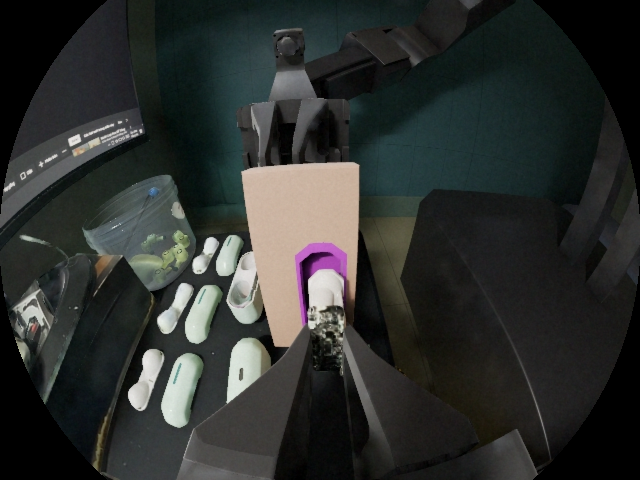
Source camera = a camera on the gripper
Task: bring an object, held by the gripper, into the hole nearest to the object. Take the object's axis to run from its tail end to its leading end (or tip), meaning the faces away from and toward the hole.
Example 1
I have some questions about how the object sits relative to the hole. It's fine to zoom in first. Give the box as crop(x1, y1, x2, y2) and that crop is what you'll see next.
crop(210, 200, 410, 400)
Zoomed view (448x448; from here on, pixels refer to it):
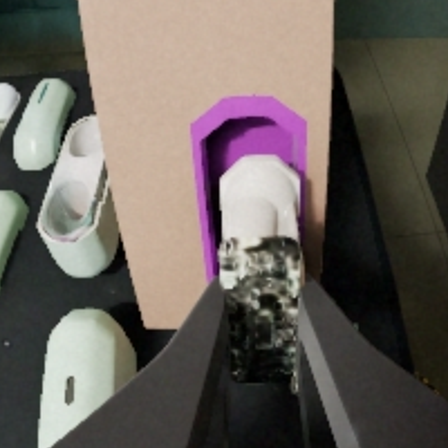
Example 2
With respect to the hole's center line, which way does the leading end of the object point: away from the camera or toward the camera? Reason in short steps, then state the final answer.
If it were straight, the object would be seen about 43° from end-on
It's seen about 39° from end-on
Its tail end leans 43 - 39 = 4° toward the camera, so its leading end points away from the camera
Answer: Away
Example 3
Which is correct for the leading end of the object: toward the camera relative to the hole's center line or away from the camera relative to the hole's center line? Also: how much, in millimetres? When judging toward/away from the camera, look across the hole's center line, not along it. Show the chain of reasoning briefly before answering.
Leading end at x=261, y=256, hole at x=252, y=224
Gap along the axis ≈ 8.5 mm
Pushed straight in, it lands at x=259, y=233
Its miss has a component of 9.7 px away from the camera
Scale that way ≈ 2.99 px/mm
Offset = 9.7 / 2.99 = 3.2 mm
Answer: Away, 3.2 mm
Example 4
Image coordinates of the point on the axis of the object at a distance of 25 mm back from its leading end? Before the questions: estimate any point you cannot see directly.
x=264, y=331
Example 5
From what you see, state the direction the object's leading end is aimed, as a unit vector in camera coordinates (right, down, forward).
[0.00, -0.34, 0.94]
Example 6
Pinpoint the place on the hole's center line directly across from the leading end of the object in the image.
x=253, y=246
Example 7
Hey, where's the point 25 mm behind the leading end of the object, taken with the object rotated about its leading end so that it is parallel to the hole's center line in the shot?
x=265, y=337
